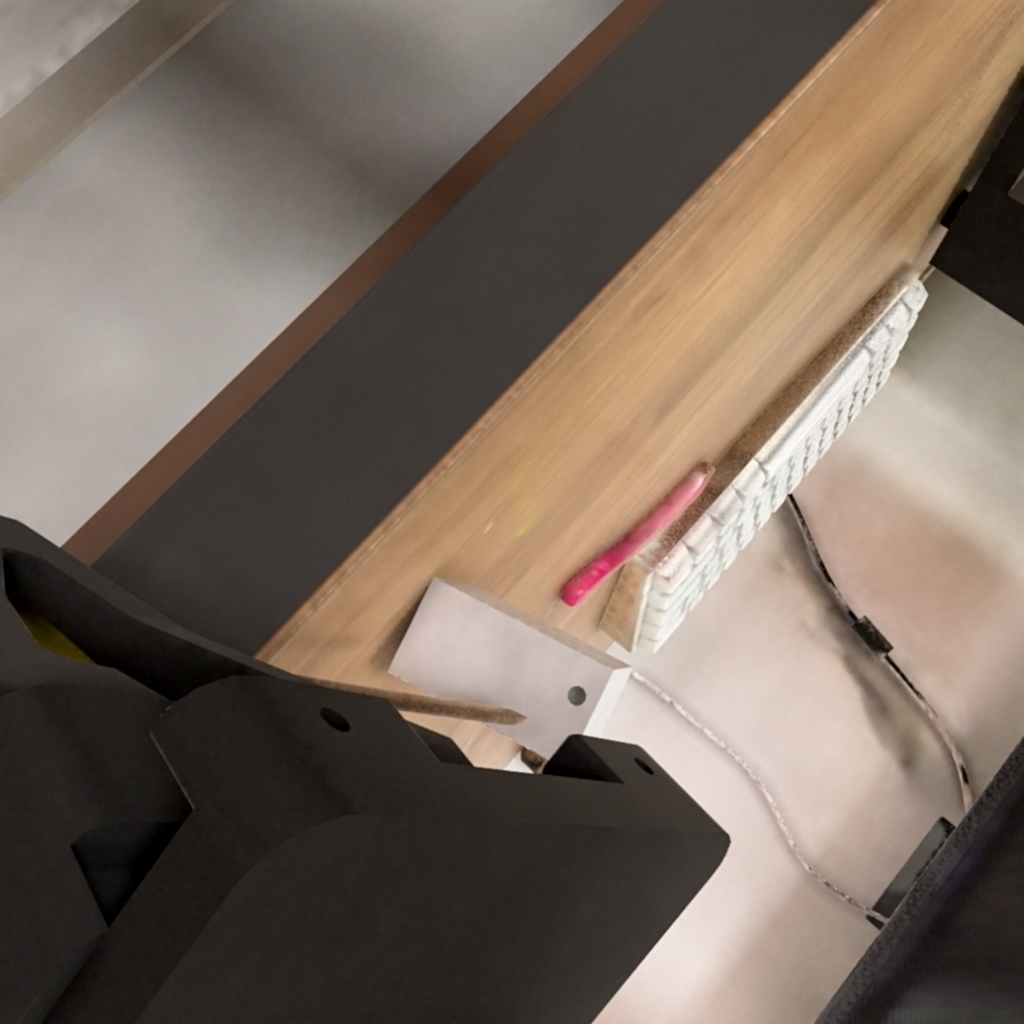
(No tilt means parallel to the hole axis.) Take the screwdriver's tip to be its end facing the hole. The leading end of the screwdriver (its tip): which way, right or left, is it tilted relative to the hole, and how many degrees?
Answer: Right, 18°

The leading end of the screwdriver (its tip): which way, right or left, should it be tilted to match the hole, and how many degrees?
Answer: Left, 18°

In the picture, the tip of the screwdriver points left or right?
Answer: right

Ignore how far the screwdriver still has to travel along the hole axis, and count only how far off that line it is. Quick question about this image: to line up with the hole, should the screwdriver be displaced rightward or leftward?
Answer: It should be displaced rightward.

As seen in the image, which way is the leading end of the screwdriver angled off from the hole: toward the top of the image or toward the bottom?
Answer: bottom

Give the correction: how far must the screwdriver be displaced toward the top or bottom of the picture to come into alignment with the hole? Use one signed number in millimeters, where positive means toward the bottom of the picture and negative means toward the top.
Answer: -5.2 mm
